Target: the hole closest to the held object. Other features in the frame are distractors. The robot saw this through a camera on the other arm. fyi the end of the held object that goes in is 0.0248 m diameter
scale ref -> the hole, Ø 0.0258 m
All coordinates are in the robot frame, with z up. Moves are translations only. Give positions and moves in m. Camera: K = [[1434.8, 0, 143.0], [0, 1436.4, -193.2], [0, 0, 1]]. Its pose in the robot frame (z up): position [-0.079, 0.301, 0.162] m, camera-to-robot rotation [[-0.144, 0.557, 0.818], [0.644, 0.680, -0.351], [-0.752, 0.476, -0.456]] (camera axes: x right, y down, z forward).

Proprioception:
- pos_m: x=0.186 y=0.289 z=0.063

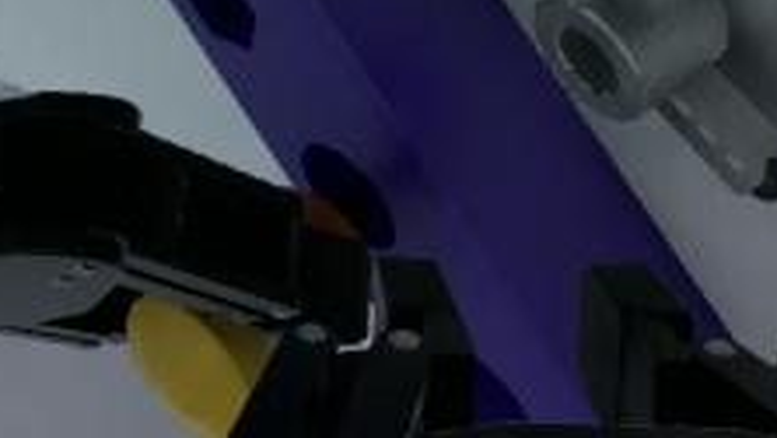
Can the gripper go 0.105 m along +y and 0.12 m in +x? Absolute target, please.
x=0.306 y=0.394 z=0.063
